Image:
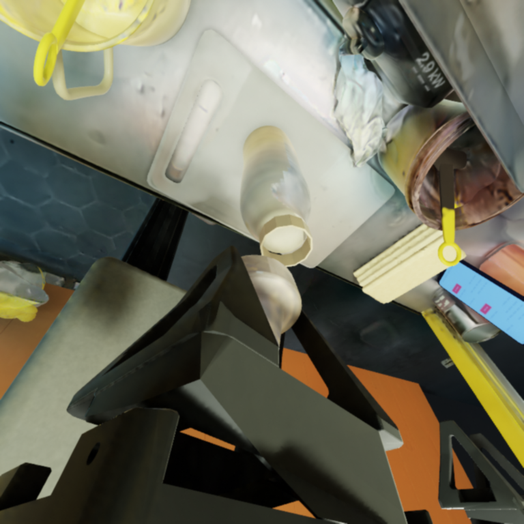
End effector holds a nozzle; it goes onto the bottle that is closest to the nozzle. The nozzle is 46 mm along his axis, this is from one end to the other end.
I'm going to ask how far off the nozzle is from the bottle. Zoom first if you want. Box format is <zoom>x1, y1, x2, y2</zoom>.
<zoom>150, 150, 360, 360</zoom>
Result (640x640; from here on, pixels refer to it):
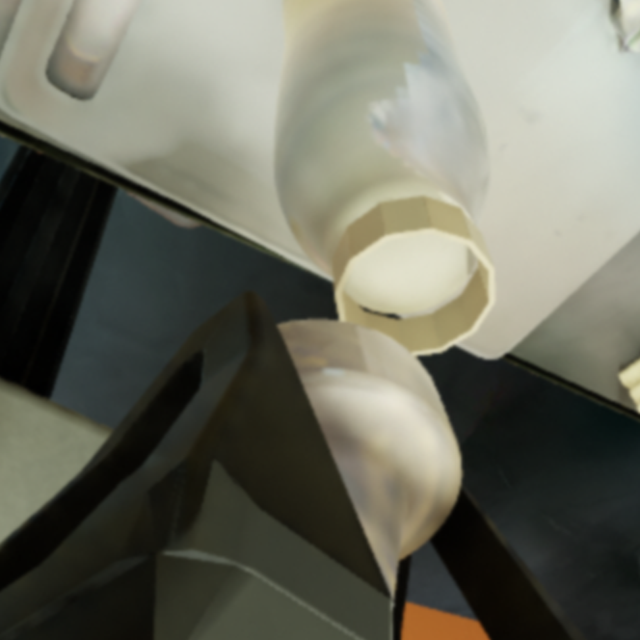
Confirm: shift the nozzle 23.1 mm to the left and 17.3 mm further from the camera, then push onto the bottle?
No. That move goes the wrong way. Tilt the nozzle's rear end 3° to the left and 9° further from the camera, pivoting on its leading end. Shift the nozzle 23.1 mm to the right and 17.3 mm further from the camera. Then slide it straight on.
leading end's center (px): (317, 421)
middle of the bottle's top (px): (415, 297)
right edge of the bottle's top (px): (496, 286)
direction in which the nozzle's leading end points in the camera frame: [-0.09, -0.52, 0.85]
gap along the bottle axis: 51.9 mm
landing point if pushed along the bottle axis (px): (309, 252)
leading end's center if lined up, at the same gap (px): (452, 467)
